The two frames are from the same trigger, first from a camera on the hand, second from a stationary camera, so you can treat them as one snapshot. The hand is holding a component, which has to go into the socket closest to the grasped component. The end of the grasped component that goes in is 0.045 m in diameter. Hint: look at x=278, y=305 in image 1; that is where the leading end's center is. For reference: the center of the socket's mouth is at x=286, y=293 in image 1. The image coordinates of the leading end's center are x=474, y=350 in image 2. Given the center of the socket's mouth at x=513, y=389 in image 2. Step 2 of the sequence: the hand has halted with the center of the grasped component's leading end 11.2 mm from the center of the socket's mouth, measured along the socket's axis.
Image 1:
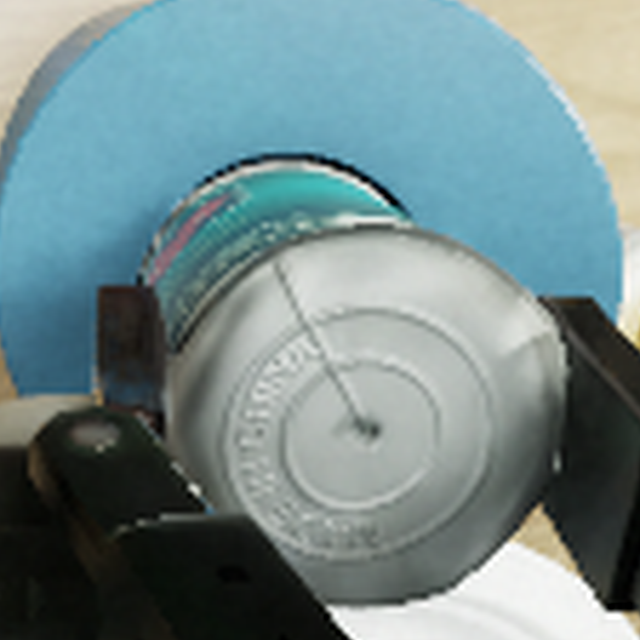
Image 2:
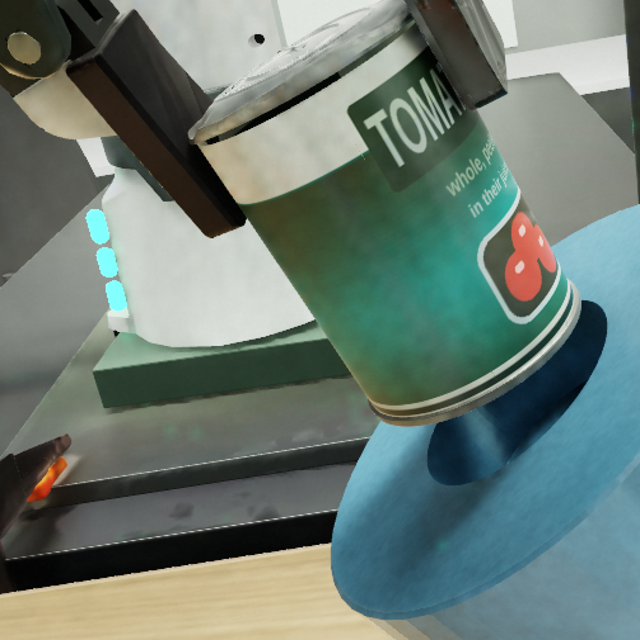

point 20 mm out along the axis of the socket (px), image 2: x=442, y=322
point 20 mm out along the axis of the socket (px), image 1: x=271, y=325
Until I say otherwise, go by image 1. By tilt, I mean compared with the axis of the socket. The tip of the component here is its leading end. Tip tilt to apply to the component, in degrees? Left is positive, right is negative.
-14.6°
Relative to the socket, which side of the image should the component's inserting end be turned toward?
Right
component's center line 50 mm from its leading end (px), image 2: x=336, y=121
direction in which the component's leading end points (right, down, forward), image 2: [0.47, 0.78, 0.42]
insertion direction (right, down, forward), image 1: [0.27, -0.32, 0.91]
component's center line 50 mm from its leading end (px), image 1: x=339, y=397
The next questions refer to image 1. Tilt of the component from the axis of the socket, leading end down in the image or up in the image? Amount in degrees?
down, 2.0°
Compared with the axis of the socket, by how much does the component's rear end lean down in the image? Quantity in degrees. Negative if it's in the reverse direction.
-2.0
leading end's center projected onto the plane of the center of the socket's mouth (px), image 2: x=513, y=387
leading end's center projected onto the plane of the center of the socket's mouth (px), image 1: x=286, y=289
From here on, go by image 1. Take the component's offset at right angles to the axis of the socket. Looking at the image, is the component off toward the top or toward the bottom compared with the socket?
It's off toward the top of the image.
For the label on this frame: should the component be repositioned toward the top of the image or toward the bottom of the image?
Bottom
